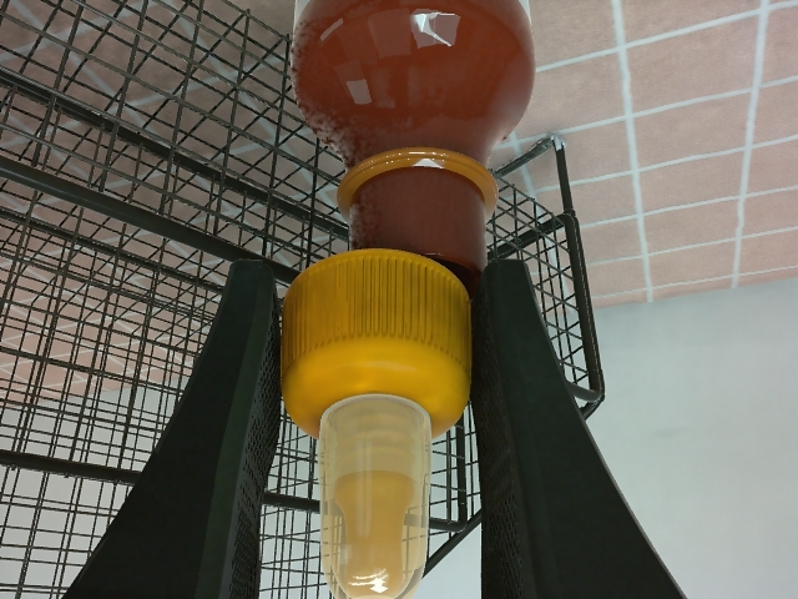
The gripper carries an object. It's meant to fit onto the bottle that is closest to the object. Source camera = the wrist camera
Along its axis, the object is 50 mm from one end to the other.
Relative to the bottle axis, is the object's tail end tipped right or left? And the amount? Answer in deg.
1 deg right
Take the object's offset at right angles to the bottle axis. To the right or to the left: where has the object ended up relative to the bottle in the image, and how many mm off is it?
To the left, 7 mm
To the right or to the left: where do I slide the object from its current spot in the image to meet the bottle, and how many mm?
To the right, 7 mm
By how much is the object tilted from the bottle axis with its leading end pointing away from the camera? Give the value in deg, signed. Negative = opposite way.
12
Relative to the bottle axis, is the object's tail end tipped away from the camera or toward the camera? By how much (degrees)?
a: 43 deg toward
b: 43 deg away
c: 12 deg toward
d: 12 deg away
c
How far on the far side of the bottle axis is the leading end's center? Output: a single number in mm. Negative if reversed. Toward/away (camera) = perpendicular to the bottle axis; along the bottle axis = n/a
0
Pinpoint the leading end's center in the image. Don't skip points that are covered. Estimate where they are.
[377, 311]
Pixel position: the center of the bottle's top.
[418, 288]
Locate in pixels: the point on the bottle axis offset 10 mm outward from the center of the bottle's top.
[419, 340]
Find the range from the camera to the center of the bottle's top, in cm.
12.4 cm
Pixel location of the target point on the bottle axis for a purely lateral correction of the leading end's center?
[418, 310]
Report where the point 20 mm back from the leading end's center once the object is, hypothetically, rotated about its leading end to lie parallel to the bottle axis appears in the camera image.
[376, 422]
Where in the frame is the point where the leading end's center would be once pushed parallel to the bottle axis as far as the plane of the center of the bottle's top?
[377, 289]
